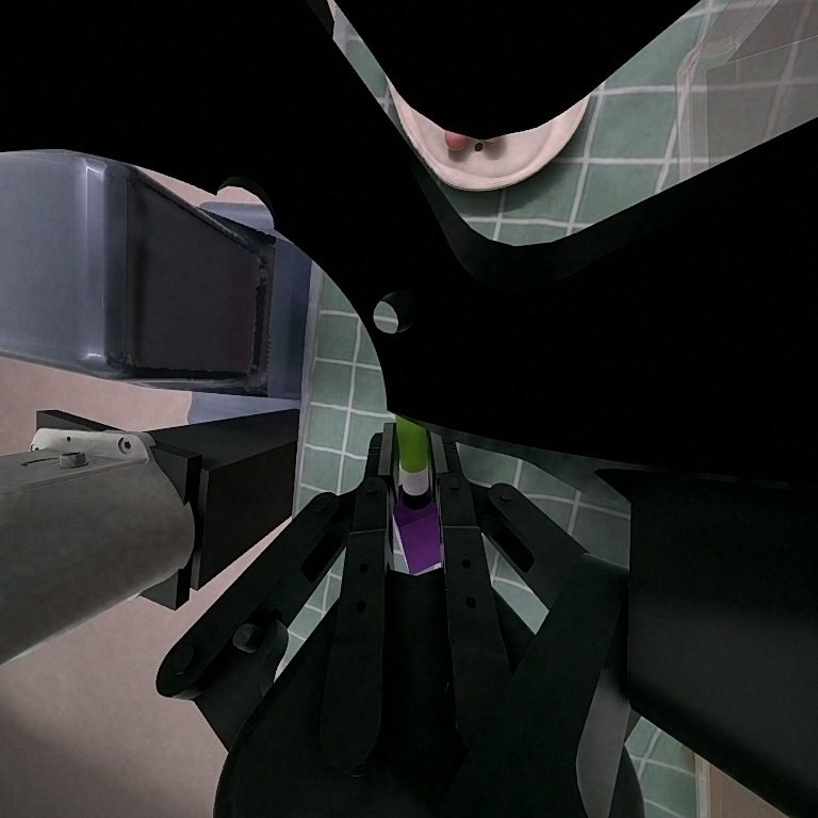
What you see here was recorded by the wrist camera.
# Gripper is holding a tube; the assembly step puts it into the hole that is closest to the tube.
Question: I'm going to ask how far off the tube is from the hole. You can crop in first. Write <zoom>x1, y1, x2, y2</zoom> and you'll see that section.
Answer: <zoom>330, 410, 480, 560</zoom>
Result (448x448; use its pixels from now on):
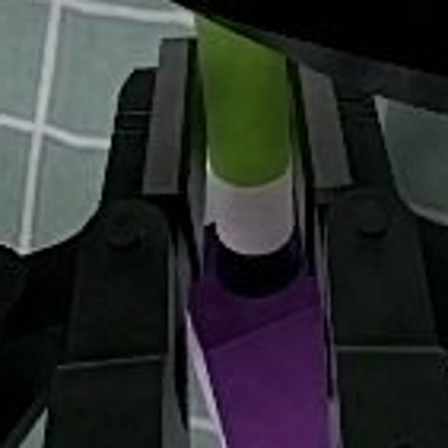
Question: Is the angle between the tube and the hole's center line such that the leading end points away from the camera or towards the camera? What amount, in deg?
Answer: away, 1°
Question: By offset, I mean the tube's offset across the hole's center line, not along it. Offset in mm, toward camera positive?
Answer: -6.3 mm
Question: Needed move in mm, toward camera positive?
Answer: 6.3 mm
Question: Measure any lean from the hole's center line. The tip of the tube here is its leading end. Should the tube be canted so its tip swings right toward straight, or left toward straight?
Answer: Right
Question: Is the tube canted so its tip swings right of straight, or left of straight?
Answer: Left
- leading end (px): [255, 227]
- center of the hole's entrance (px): [258, 260]
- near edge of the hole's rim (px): [264, 296]
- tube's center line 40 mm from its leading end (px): [243, 70]
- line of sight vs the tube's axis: 45°
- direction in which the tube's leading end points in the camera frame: [0.07, 0.88, 0.47]
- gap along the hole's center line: 3.0 mm
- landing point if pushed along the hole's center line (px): [257, 237]
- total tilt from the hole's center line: 5°
